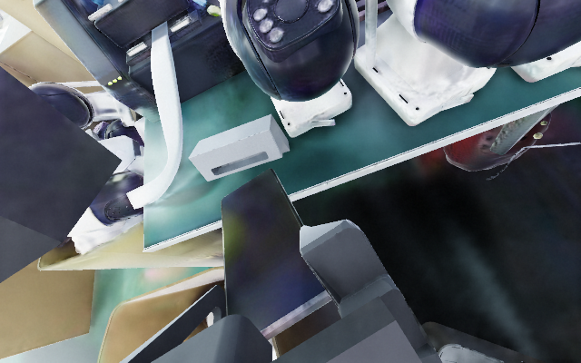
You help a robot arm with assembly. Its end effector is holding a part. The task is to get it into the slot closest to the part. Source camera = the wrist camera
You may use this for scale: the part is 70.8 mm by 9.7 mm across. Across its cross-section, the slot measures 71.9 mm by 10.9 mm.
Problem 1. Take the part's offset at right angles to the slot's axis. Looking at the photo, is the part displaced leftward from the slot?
No
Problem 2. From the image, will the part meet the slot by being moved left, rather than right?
Yes
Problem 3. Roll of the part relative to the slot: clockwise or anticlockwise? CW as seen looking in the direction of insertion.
Anticlockwise
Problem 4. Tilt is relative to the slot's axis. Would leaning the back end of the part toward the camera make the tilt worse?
Yes
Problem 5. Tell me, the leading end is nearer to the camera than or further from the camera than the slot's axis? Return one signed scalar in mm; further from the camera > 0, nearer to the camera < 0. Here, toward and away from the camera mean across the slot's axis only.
15.3
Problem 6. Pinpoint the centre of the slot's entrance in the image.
(239, 163)
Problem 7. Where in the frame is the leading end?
(247, 185)
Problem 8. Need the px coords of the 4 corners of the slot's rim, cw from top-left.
(210, 169), (265, 150), (269, 158), (215, 176)
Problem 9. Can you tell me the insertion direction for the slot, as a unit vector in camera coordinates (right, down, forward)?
[-0.03, -0.64, 0.77]
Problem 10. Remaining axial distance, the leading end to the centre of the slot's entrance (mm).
16.1 mm
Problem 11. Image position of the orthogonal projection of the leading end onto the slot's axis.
(236, 172)
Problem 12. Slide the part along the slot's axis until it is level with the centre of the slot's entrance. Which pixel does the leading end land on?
(249, 176)
